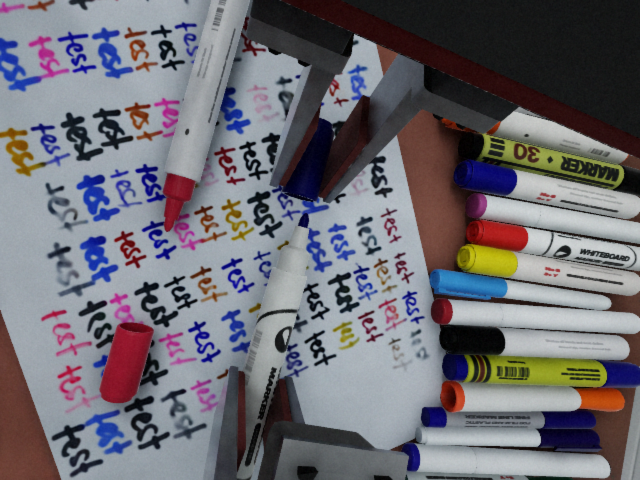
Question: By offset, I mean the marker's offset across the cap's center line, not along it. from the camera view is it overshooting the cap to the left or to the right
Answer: to the right
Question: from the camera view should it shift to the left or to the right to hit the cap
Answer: to the left
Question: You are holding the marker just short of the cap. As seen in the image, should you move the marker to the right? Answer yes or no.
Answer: No
